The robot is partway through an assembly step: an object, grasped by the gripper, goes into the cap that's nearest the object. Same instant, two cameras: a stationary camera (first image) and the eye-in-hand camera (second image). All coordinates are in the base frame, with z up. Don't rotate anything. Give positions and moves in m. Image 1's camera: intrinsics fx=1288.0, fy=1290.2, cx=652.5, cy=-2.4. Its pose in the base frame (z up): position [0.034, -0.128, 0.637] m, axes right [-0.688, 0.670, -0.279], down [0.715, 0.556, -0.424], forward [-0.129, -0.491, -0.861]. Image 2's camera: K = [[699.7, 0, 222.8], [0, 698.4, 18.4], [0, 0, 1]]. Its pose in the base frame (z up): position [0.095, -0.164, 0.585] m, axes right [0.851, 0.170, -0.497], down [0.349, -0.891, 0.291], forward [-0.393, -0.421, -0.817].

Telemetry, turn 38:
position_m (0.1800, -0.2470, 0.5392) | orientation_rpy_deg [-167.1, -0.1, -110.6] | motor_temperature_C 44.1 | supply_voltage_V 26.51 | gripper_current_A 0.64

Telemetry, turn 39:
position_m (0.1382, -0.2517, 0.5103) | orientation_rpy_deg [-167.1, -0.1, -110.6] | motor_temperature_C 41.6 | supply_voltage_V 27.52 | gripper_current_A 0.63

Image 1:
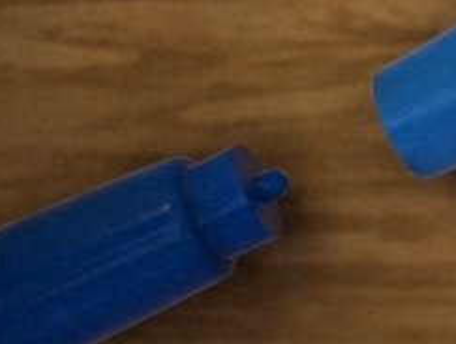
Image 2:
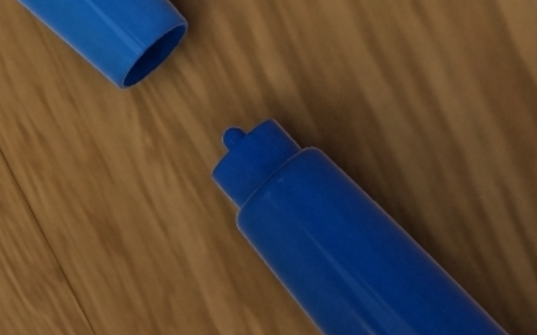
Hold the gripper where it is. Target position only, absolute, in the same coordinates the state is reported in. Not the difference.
(0.1382, -0.2517, 0.5103)
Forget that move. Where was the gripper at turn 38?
(0.1800, -0.2470, 0.5392)
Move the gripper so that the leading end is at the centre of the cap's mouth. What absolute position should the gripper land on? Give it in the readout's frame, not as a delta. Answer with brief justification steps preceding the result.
Now at (0.1382, -0.2517, 0.5103)
Move by (-0.0141, 0.0064, -0.0002)
x: 0.1382 - 0.0141 = 0.1241
y: -0.2517 + 0.0064 = -0.2453
z: 0.5103 - 0.0002 = 0.5101
=> (0.1241, -0.2453, 0.5101)
